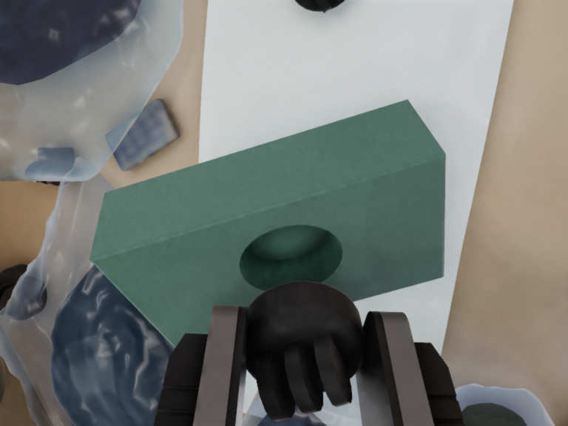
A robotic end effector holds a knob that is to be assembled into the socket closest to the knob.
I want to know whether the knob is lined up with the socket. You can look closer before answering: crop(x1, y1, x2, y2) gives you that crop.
crop(140, 126, 440, 426)
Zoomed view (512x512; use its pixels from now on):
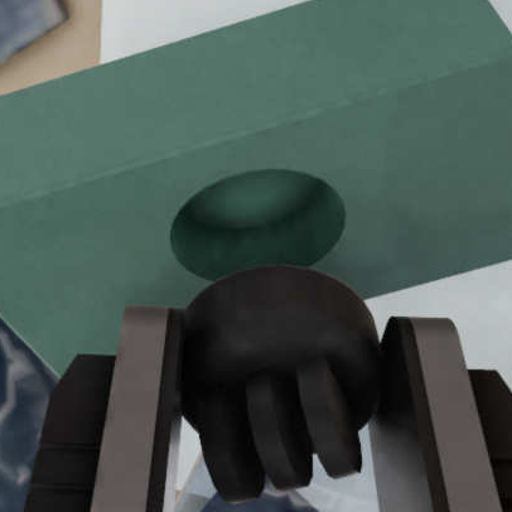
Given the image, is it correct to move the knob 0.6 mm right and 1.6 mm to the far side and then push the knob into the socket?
No. Swing the knob's tail end 6 deg right and 14 deg to the far side, pivoting on its leading end. Then make that move, and guide it straight in.
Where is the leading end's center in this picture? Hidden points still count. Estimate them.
(276, 339)
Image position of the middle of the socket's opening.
(258, 231)
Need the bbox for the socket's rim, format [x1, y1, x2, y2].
[170, 169, 345, 284]
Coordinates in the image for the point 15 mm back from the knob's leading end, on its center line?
(281, 433)
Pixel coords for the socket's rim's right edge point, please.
(346, 214)
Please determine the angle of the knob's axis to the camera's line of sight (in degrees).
46
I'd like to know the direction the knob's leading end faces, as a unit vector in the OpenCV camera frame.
[0.00, -0.52, 0.86]
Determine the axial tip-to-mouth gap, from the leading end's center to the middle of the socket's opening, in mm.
19.9
